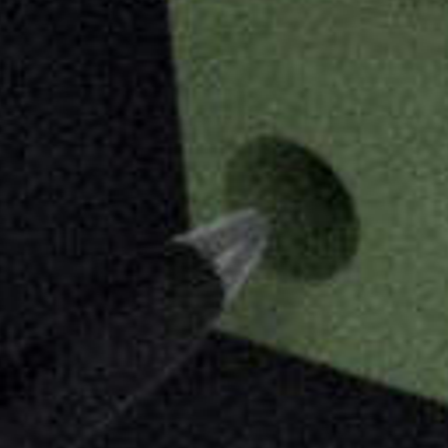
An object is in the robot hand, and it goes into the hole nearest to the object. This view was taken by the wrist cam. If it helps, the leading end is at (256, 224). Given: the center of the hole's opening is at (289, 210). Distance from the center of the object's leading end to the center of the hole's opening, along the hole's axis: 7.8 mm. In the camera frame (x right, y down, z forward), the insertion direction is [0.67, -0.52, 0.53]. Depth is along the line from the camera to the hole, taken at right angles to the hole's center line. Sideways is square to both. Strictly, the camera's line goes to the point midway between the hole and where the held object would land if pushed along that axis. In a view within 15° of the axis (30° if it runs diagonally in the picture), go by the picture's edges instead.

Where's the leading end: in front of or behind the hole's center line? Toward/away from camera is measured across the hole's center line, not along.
In front
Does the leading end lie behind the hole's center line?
No
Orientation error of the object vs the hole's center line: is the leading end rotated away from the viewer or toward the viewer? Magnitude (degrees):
9° toward
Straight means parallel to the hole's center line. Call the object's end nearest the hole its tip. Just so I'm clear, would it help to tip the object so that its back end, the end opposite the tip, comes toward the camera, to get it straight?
Yes
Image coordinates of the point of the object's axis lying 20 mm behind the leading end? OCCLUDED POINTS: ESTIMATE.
(111, 343)
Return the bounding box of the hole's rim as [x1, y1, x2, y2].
[223, 137, 358, 280]
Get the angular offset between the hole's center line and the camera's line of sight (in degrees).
46
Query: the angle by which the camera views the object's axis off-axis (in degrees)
55
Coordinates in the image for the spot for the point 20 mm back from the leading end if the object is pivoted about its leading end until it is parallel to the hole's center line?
(124, 329)
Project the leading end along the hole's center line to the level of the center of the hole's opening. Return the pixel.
(303, 187)
